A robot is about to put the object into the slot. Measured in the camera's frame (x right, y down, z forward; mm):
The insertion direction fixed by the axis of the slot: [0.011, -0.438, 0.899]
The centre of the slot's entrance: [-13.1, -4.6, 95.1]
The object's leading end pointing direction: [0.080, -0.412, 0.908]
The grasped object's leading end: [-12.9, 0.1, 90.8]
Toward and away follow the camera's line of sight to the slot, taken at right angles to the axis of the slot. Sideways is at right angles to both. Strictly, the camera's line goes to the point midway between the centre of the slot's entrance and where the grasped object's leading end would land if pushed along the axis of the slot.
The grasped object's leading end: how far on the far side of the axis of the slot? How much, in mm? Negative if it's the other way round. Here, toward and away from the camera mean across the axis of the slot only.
+2
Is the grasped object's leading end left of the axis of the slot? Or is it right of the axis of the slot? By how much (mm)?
Right, 1 mm
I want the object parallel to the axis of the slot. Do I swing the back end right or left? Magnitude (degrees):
Right, 4°
